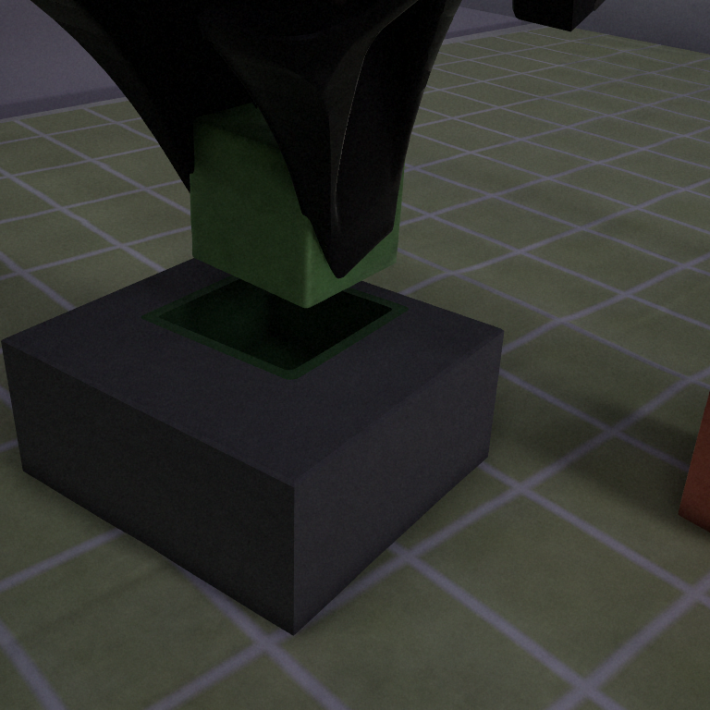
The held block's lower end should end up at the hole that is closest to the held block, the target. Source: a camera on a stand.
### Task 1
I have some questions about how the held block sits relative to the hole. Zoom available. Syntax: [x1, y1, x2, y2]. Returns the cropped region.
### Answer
[40, 20, 480, 460]
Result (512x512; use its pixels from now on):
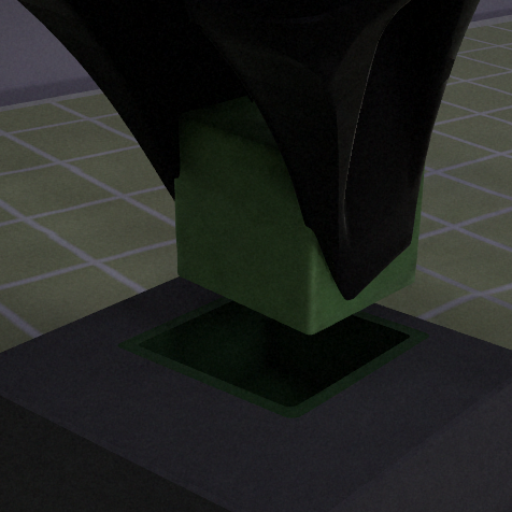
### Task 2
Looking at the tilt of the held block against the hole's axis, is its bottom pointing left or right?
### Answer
Left
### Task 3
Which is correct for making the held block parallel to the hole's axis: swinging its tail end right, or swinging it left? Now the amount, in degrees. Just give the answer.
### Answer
3 degrees left
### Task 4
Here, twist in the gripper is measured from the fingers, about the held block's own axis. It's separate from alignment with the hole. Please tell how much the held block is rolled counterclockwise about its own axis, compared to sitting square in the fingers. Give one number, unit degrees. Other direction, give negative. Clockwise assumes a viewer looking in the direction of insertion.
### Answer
-1
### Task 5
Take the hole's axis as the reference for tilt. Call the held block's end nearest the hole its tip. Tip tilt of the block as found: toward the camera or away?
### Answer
As found, the tip is tilted 2° away from the camera.
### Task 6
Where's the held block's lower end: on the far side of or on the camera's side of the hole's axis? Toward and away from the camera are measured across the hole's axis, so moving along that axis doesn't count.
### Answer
Far side
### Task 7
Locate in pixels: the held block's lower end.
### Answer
(298, 277)
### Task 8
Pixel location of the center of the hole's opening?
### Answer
(276, 340)
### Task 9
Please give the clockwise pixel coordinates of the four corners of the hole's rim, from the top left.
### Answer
(136, 344), (266, 283), (412, 335), (290, 410)
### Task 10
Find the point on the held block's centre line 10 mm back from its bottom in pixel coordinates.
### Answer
(300, 232)
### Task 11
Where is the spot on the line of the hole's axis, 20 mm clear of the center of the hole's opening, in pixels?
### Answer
(276, 249)
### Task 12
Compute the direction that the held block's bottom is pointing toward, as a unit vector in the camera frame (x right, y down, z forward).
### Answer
[-0.09, 0.85, 0.52]
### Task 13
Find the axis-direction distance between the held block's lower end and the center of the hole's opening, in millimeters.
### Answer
12.0
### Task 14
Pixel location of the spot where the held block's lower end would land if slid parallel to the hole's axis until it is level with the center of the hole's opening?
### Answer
(297, 330)
